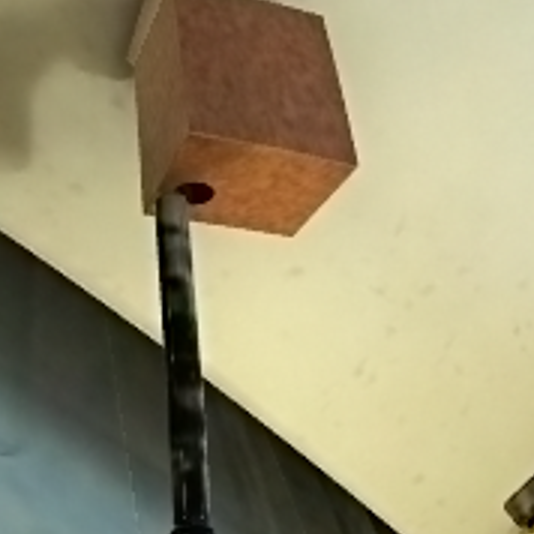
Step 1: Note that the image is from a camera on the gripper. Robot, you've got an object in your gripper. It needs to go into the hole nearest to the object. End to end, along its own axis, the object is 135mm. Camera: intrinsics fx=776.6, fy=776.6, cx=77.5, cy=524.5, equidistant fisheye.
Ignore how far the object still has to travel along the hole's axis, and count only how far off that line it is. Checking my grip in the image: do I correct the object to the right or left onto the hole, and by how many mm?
Right, 6 mm
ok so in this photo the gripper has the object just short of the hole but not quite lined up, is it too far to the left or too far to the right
too far to the left
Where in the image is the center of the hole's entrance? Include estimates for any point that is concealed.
(193, 193)
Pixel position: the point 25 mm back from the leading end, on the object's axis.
(177, 285)
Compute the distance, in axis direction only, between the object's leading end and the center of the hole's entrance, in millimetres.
4
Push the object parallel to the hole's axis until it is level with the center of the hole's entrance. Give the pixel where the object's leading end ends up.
(169, 186)
